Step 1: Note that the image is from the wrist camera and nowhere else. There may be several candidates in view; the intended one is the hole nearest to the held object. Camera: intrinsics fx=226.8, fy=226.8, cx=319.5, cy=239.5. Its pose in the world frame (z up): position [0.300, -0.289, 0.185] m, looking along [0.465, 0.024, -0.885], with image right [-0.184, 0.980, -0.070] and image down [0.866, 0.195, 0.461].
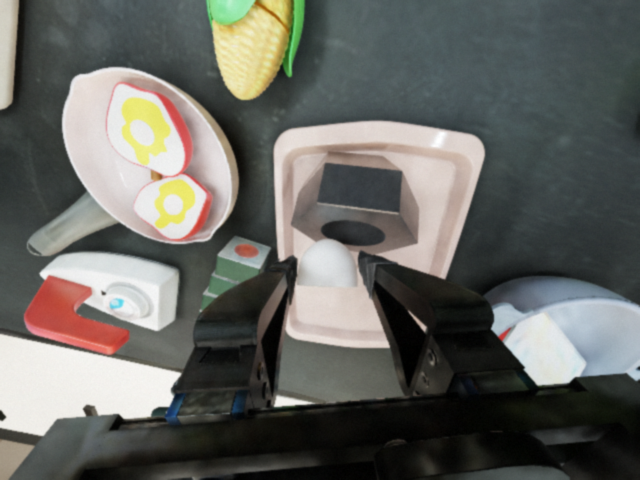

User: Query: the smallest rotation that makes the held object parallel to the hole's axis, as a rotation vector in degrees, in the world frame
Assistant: [6, -9, -6]

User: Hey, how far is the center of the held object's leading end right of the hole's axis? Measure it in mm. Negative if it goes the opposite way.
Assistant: -14.7

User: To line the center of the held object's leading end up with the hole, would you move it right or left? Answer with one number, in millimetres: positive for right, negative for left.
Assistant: 14.7

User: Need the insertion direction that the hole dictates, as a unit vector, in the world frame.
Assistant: [-0.68, 0.00, -0.73]

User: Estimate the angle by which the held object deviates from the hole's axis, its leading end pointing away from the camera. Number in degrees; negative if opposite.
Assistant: -10

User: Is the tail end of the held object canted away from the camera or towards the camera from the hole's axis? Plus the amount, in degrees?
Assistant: Away, 10°
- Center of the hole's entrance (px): [352, 234]
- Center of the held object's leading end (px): [328, 239]
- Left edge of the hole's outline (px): [320, 229]
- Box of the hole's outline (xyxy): [320, 220, 385, 245]
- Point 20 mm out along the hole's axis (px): [347, 264]
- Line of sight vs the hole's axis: 68°
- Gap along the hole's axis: 4.1 mm
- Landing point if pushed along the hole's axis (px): [329, 233]
